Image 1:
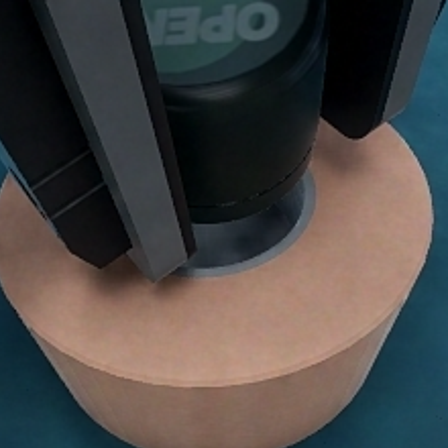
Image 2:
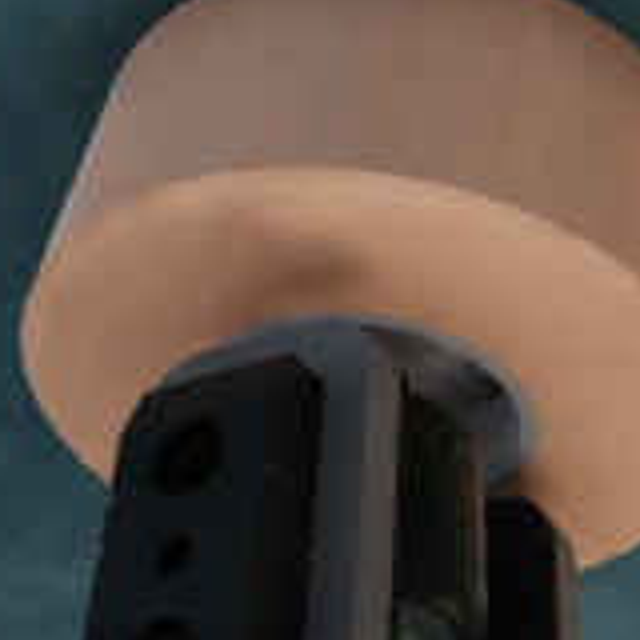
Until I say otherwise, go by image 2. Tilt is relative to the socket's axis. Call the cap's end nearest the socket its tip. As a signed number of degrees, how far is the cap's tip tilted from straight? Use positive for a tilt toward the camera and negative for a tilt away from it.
+3°

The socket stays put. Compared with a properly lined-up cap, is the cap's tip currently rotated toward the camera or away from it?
The tip is rotated 3° toward the camera.

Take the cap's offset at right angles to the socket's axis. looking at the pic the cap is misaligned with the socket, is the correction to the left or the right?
to the right

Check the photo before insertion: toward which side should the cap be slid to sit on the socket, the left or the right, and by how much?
The right, 3.2 mm

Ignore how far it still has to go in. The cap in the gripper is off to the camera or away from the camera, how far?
To the camera, 1.7 mm.

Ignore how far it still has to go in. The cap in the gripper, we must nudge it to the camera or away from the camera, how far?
Away from the camera, 1.7 mm.

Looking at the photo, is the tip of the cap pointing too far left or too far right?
It's pointing too far left.

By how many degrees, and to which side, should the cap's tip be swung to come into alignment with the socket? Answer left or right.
8 degrees, right

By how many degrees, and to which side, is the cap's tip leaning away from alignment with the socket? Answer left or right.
8 degrees, left
